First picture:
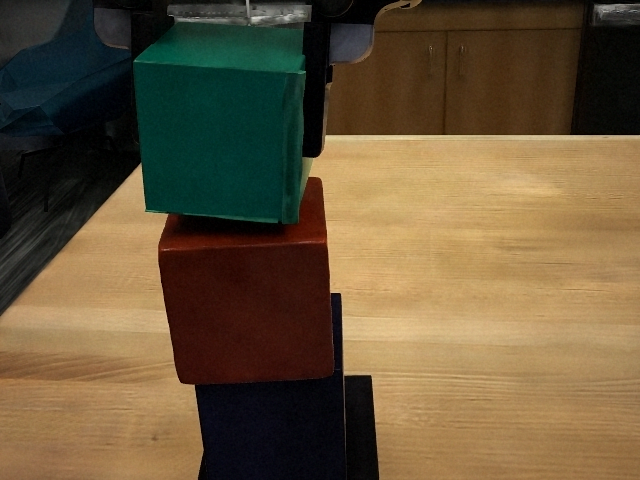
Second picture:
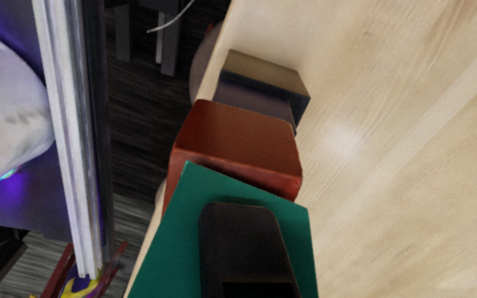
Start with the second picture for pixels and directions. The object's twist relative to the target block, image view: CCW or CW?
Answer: CW
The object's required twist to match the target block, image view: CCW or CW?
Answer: CCW
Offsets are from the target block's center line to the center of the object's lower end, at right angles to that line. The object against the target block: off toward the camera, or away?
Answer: toward the camera
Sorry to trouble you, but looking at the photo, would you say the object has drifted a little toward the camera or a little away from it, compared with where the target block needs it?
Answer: toward
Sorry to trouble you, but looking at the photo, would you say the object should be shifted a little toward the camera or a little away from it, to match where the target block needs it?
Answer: away
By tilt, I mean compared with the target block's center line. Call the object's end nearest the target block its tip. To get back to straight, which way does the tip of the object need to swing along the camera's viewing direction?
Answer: Away from the camera
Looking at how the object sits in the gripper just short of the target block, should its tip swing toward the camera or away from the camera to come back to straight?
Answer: Its tip should swing 4° away from the camera.
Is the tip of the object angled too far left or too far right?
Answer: Too far right
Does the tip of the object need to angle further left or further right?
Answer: Further left
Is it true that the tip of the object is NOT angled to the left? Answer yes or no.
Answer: yes
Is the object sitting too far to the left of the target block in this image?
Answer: No
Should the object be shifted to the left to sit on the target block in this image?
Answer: Yes
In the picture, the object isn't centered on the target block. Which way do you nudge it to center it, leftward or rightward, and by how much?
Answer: Leftward, 1 mm
